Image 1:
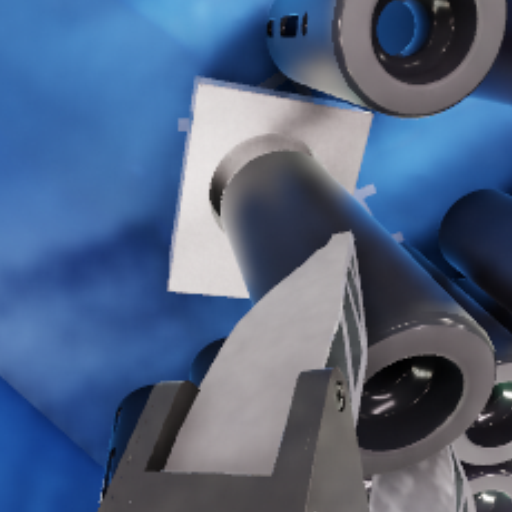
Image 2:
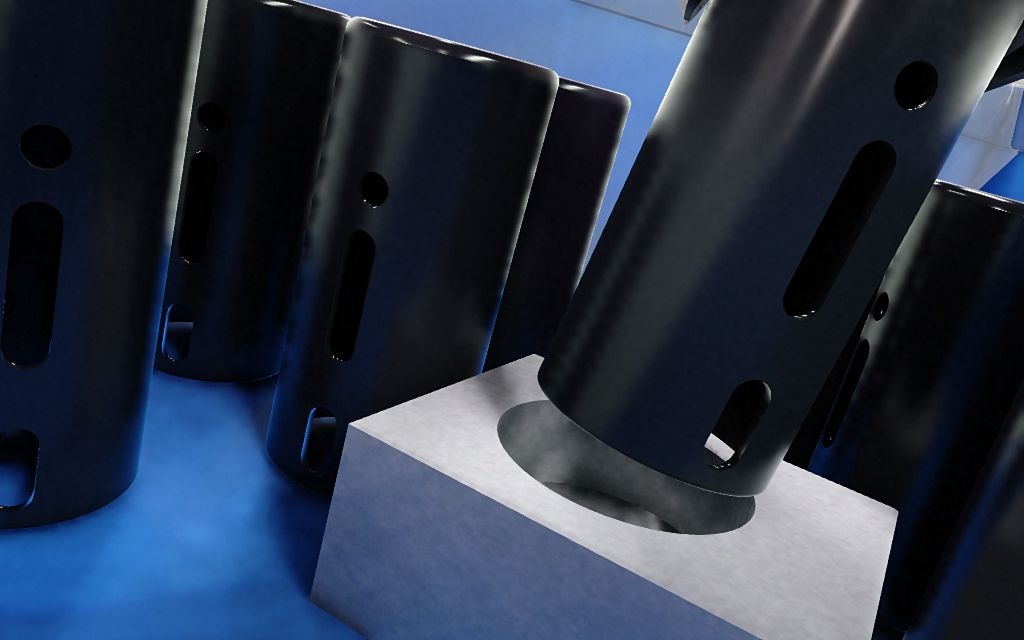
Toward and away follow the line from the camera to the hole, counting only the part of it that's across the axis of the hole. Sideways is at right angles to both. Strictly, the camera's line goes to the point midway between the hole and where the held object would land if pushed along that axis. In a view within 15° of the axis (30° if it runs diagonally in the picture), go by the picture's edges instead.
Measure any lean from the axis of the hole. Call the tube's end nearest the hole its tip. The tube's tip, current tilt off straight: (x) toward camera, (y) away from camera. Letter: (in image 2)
x
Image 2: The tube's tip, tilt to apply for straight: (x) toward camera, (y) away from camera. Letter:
y
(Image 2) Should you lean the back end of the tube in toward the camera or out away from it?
toward
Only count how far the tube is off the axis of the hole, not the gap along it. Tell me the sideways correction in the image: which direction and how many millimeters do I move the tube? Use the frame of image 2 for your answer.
Left, 2.7 mm
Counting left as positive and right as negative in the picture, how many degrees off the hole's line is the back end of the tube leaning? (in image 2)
-8°
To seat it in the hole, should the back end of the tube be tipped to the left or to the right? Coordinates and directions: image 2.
left
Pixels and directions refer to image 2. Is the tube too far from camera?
Yes
